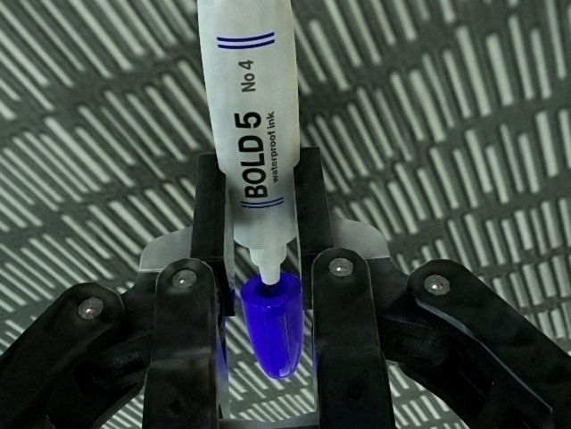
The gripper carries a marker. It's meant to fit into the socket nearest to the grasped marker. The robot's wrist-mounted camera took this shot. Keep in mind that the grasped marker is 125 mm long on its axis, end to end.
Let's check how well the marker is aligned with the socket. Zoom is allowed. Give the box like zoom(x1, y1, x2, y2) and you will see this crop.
zoom(210, 210, 320, 320)
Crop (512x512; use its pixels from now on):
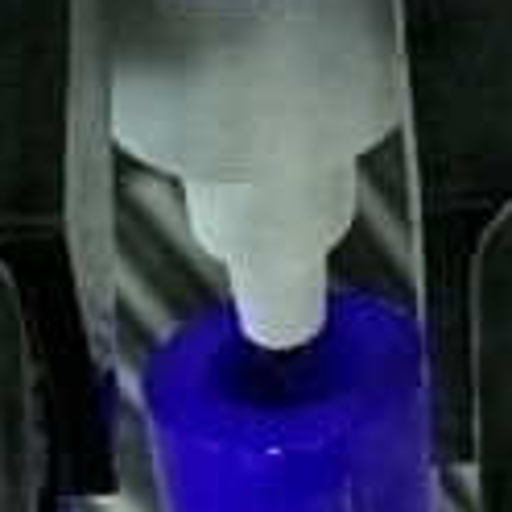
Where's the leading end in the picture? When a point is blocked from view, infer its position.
[287, 370]
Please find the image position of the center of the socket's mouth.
[286, 367]
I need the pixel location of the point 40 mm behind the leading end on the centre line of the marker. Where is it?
[256, 71]
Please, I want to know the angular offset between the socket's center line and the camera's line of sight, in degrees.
41 degrees
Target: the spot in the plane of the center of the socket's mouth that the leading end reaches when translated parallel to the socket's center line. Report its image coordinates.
[291, 404]
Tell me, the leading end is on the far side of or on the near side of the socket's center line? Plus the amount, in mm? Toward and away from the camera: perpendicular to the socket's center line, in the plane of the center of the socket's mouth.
Near side, 4 mm
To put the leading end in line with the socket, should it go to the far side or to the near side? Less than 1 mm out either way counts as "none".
Far side
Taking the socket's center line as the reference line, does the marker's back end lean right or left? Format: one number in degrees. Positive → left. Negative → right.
0
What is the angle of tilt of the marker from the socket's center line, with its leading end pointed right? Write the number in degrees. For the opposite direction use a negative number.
0
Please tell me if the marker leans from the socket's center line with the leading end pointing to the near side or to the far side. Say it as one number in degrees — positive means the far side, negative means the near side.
+13
